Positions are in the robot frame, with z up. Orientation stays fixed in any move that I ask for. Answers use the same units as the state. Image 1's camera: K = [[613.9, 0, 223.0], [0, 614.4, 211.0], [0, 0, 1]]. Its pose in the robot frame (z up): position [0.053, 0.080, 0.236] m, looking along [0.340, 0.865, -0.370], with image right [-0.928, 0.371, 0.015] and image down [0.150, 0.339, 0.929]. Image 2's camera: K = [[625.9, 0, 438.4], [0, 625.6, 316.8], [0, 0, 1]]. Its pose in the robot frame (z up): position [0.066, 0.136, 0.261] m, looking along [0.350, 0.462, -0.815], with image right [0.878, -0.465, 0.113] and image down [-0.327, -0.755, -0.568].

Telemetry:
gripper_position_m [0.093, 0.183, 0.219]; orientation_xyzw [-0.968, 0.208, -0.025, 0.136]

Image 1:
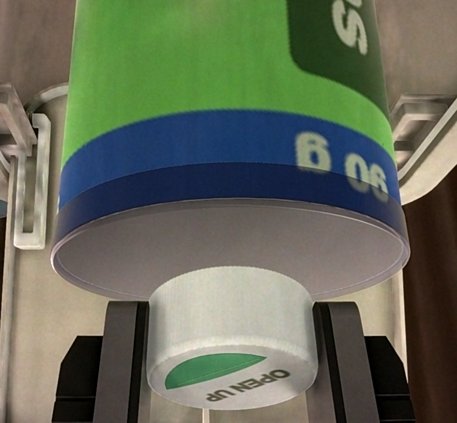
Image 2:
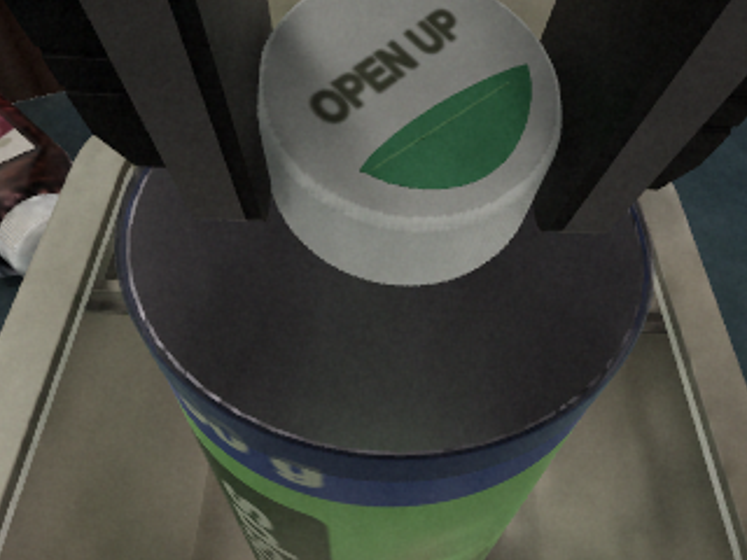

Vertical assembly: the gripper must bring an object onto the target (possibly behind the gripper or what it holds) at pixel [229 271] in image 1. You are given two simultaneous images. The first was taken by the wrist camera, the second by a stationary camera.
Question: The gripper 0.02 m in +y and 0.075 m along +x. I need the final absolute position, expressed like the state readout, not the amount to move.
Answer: [0.168, 0.203, 0.219]
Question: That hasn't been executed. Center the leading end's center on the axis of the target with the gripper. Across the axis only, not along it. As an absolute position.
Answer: [0.093, 0.183, 0.219]
